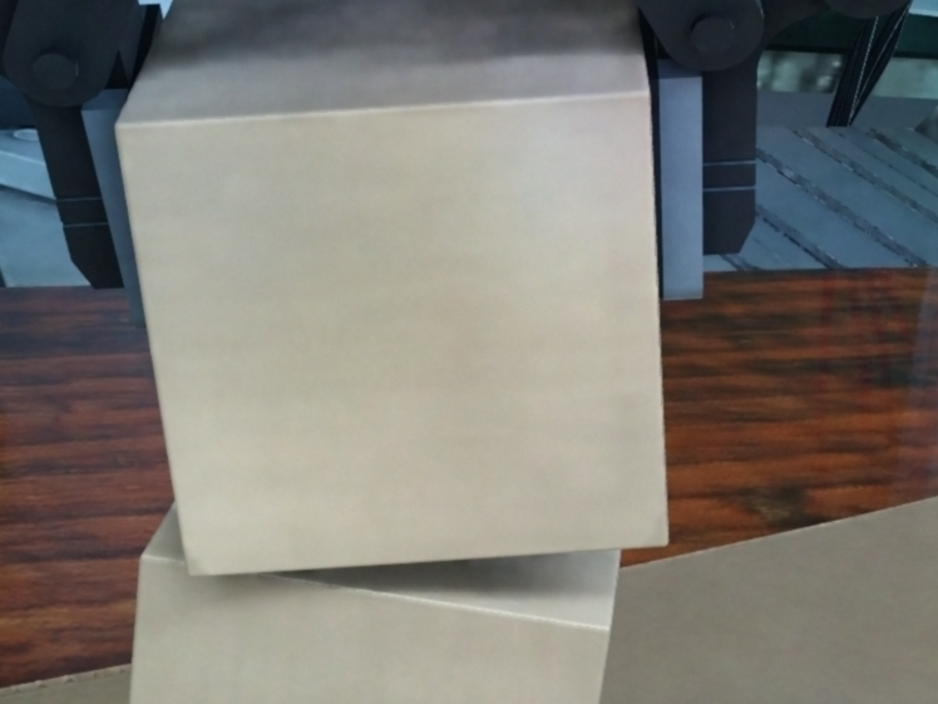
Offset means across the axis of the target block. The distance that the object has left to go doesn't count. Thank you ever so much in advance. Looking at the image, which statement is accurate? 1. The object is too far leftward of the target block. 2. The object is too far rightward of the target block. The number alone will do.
2

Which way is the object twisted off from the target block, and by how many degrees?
Counterclockwise, 6°

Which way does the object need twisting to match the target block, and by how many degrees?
Clockwise, 6°

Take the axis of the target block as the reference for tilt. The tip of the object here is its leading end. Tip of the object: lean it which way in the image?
Left

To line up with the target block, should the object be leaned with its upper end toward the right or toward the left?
Its upper end should be leaned toward the right.

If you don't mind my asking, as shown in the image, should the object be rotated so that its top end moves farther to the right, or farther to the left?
Its top end should move 11° farther to the right.

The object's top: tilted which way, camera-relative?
Toward the camera.

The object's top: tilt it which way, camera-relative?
Away from the camera.

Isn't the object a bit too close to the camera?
Yes

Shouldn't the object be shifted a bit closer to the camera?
No

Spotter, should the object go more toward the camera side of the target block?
No
